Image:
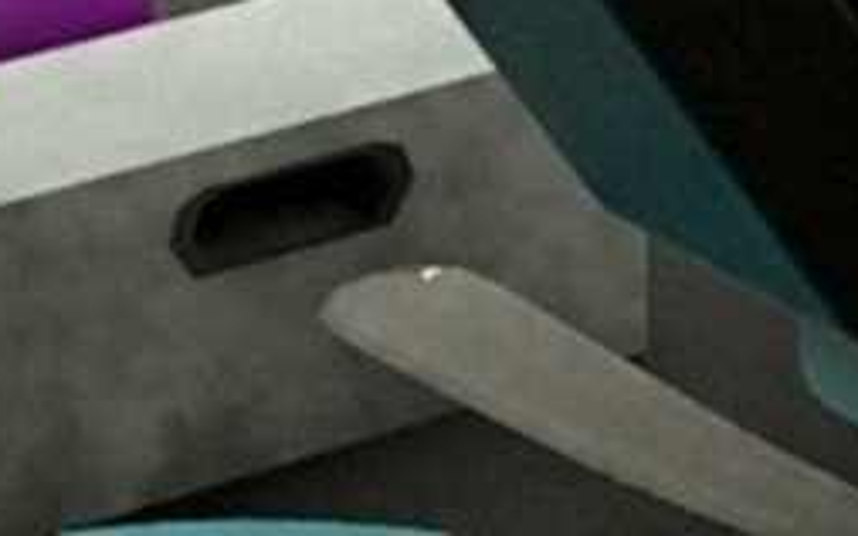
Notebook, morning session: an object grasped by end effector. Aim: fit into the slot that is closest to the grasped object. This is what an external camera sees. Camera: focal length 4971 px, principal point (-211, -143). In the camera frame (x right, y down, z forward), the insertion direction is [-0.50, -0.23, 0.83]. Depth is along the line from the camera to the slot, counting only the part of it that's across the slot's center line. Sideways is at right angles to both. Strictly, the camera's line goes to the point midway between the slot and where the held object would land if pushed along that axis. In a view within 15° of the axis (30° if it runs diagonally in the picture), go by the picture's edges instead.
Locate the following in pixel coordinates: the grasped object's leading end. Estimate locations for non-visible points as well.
(371, 283)
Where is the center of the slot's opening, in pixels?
(293, 208)
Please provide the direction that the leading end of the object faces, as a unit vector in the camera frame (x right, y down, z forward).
[-0.48, -0.26, 0.84]
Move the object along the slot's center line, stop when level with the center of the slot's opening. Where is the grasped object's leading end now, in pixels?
(294, 244)
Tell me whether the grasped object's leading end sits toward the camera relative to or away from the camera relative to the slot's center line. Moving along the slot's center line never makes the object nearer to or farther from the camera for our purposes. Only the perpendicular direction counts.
away
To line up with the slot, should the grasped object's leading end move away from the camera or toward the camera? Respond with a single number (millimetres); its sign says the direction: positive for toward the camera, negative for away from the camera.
1.9
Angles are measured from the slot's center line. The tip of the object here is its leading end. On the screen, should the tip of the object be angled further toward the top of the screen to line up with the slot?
No
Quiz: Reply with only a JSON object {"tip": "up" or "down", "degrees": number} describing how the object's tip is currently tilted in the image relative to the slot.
{"tip": "up", "degrees": 2}
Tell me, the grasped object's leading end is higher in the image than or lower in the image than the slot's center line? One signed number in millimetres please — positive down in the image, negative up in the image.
2.6
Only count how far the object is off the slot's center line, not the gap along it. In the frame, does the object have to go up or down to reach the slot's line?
It has to go up in the frame.
